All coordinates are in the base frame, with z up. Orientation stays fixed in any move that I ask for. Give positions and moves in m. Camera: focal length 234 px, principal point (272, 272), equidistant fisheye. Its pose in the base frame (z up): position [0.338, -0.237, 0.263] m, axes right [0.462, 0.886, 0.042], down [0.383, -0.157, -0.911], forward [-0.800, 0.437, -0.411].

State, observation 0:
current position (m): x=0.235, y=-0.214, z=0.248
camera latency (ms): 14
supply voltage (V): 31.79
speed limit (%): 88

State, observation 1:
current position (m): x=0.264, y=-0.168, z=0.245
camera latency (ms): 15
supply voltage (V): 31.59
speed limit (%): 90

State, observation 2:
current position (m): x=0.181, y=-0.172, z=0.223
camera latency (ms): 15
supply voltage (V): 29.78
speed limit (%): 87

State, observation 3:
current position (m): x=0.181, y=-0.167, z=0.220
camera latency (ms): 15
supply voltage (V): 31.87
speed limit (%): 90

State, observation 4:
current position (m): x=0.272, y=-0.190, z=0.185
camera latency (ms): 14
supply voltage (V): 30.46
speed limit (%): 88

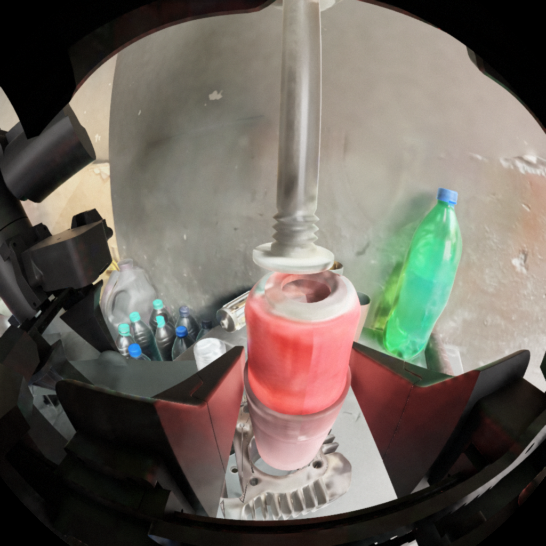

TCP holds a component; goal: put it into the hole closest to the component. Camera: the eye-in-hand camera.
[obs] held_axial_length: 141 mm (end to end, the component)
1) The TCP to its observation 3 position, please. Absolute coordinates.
x=0.181, y=-0.167, z=0.220

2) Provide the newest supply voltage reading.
30.46 V

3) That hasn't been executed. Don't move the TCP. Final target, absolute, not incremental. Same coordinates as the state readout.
x=0.272, y=-0.190, z=0.185
